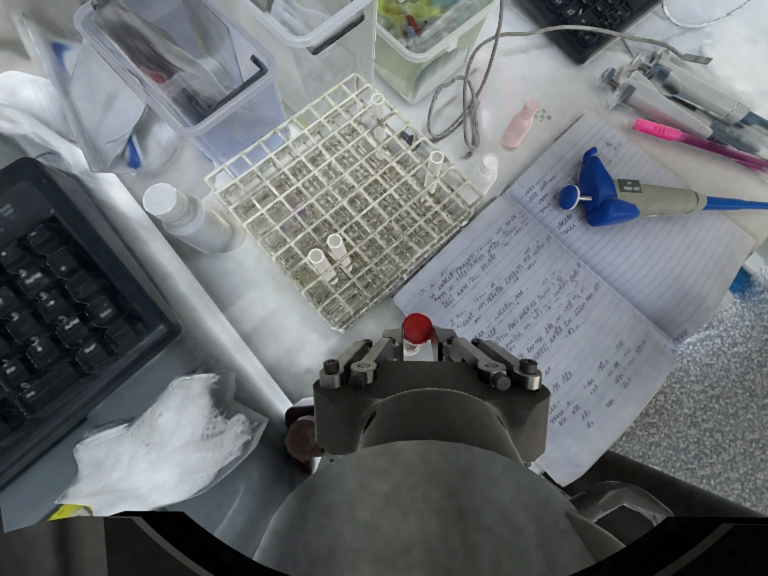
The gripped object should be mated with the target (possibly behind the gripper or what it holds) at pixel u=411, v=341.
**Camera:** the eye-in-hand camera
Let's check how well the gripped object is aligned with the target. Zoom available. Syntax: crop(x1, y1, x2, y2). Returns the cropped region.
crop(370, 280, 470, 380)
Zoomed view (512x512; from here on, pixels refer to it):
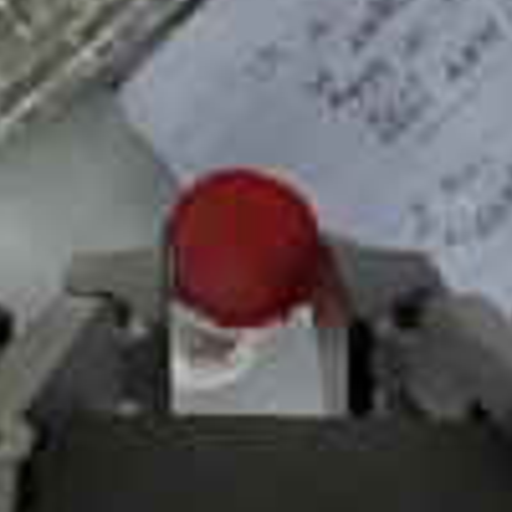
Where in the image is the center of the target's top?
[212, 313]
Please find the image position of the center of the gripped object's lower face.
[238, 258]
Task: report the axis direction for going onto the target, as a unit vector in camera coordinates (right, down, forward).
[-0.02, 0.20, 0.98]
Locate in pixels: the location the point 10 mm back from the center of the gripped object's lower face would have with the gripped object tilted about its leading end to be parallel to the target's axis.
[247, 254]
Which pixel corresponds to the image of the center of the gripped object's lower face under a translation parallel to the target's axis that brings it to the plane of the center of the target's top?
[222, 267]
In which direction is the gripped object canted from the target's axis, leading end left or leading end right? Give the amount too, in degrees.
Right, 6°
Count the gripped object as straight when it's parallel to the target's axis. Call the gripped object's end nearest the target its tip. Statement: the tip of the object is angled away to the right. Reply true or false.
true
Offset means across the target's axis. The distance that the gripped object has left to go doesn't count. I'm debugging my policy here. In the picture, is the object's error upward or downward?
Upward
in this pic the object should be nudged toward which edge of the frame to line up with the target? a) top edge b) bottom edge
b
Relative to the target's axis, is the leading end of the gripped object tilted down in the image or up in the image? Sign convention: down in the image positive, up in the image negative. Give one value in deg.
+4
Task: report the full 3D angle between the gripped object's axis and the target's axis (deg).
7°
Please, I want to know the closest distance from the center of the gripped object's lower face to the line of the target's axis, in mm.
7.6 mm
